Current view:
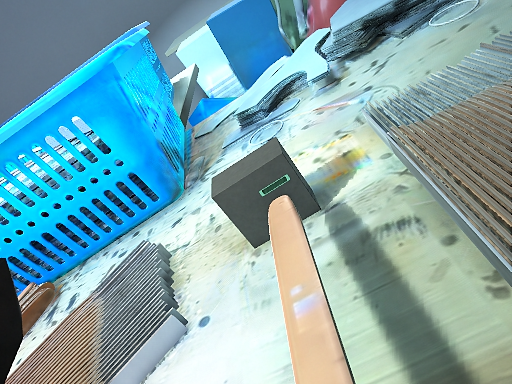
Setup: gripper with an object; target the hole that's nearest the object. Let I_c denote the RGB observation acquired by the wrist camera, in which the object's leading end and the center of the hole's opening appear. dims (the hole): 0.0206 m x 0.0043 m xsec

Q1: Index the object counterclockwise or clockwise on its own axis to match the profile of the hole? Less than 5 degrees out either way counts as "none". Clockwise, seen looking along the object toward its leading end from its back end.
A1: none
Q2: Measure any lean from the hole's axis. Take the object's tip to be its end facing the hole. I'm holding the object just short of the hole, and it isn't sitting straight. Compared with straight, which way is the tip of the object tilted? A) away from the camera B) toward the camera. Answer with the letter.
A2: A
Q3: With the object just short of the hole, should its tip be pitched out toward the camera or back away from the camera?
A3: Out toward the camera
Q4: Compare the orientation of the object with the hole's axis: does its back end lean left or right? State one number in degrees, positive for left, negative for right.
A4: 0.8
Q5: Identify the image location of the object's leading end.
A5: (278, 199)
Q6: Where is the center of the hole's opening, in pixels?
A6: (274, 185)
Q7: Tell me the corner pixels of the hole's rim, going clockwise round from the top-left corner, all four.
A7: (261, 190), (285, 176), (287, 180), (264, 194)
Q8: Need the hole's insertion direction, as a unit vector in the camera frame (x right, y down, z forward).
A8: [-0.09, -0.47, 0.88]
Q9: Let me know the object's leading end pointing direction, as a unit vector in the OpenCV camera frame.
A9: [-0.06, -0.43, 0.90]
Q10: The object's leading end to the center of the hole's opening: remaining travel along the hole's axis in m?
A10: 0.0170 m
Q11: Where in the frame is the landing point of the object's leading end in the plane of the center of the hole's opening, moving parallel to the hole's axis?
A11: (275, 188)
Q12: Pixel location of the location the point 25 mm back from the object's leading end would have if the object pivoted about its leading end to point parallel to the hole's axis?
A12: (284, 218)
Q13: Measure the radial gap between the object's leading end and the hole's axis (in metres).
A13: 0.0024
